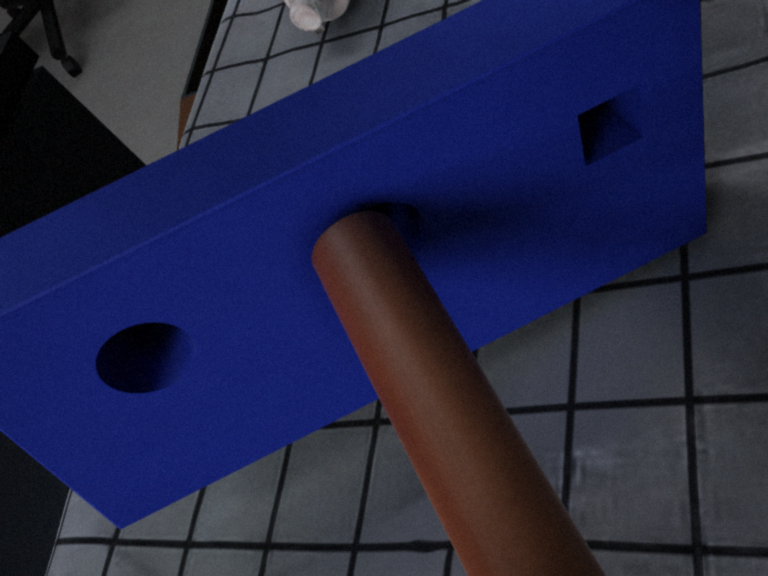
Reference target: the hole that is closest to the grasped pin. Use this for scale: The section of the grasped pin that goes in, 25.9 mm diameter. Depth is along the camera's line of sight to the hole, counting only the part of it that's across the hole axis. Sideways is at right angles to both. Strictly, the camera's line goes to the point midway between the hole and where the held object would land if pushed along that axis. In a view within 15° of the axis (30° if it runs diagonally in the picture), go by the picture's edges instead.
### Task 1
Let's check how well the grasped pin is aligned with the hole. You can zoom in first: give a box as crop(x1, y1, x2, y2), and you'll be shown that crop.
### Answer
crop(190, 130, 630, 570)
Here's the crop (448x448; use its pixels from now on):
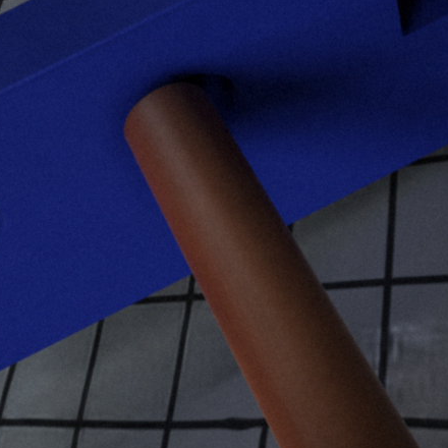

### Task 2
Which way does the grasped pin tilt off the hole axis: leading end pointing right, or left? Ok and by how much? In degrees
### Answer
1° left

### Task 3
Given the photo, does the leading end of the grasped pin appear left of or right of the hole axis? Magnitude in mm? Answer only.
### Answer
7.5 mm left

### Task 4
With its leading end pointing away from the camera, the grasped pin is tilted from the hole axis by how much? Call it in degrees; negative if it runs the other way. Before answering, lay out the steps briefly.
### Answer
Leading end at (165,115)
50 mm back along its center line: (242,253)
If it were straight, that would be at (232,241)
The difference has a component of 17.3 px away from the camera
At about 2.52 px/mm, that's 17.3 / 2.52 = 6.9 mm
Its tail end leans asin(6.9 / 50) = 8° that way, so its leading end points towards the camera
Answer: -8

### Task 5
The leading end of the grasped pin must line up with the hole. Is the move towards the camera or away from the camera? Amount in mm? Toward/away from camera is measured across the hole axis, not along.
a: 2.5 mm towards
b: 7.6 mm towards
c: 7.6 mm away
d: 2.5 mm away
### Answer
c

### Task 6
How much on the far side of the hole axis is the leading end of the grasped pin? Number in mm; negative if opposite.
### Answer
-7.6
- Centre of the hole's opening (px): (194,113)
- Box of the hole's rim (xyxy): [147, 72, 240, 152]
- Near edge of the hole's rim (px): (177,80)
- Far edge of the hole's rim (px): (210,144)
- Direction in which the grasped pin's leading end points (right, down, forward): [-0.40, -0.71, 0.58]
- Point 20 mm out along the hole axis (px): (219,157)
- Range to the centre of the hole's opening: 25.2 cm
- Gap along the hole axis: 3.0 mm
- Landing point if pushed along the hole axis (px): (162,109)
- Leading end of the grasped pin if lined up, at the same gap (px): (198,120)
